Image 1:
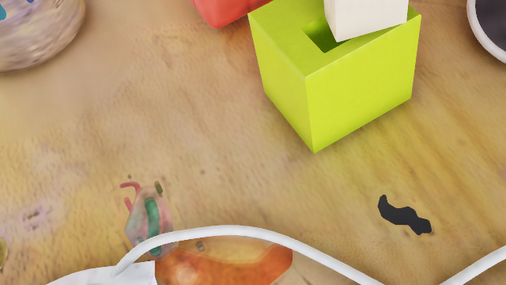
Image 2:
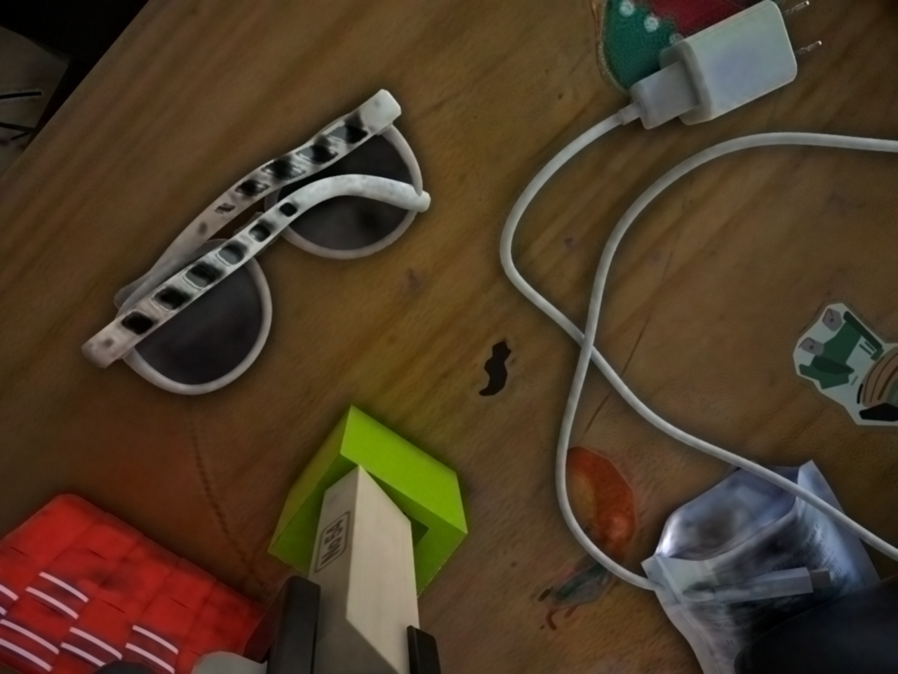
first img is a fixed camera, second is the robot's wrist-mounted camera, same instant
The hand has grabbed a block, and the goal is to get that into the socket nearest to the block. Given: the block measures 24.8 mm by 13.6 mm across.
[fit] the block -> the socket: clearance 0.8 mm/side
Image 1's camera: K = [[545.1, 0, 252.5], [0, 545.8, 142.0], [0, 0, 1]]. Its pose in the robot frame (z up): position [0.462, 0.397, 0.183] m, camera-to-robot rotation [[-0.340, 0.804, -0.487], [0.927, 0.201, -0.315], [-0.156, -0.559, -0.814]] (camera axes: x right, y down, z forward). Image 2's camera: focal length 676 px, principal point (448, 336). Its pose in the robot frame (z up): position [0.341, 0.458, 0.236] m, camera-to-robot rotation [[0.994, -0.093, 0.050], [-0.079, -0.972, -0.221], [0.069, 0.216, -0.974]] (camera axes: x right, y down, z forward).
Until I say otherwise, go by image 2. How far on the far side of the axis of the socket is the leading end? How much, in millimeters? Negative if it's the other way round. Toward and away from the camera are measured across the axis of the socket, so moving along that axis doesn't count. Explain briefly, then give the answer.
Image 2: leading end at (368, 506), socket at (380, 525)
Image 1: leading end at (364, 19), socket at (343, 23)
Let g be the gap along the axis, d the offset away from image 2's camera, and s the offset to the right in image 2
s ≈ -4.0 mm
In image 2 it looks -5.3 mm out along the axis: 0.47 g + 0.88 d + 0.02 s = -5.3
In image 1 it looks 1.0 mm out along the axis: 0.72 g + 0.3 d - 0.62 s = 1.0
Solving: g = 0.5 mm, d = -6.2 mm
So: -6.2

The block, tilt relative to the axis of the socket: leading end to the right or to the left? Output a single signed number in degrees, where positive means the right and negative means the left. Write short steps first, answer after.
Leading end at (368, 506)
50 mm back along its center line: (363, 605)
If it were straight, that would be at (358, 606)
The difference has a component of 5.4 px to the right
At about 4.35 px/mm, that's 5.4 / 4.35 = 1.2 mm
Its back end leans asin(1.2 / 50) = 1° that way, so its leading end points to the left
So: -1

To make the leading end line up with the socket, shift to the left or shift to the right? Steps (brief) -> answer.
Leading end at (368, 506), socket at (380, 525)
Gap along the axis ≈ 0.5 mm
Pushed straight in, it lands at (368, 506)
Its miss has a component of 13.2 px to the left
Scale that way ≈ 3.29 px/mm
Offset = 13.2 / 3.29 = 4.0 mm
So: Right

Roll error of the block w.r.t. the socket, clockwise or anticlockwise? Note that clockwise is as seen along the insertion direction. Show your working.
Across its leading end, its midline runs from (350, 520) to (385, 493)
Matched to the socket, that would run from (355, 524) to (381, 489)
So it's rolled about 17° clockwise
So: Clockwise
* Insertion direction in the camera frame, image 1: [0.16, 0.56, 0.81]
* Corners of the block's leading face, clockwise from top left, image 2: (324, 491), (359, 463), (411, 521), (376, 548)
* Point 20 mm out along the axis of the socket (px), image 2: (377, 560)
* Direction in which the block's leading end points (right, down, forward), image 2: [-0.09, -0.21, 0.97]
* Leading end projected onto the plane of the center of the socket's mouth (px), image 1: (364, 20)

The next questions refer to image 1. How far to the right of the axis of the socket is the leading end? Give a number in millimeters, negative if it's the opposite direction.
7.2

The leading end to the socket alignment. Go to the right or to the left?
Left
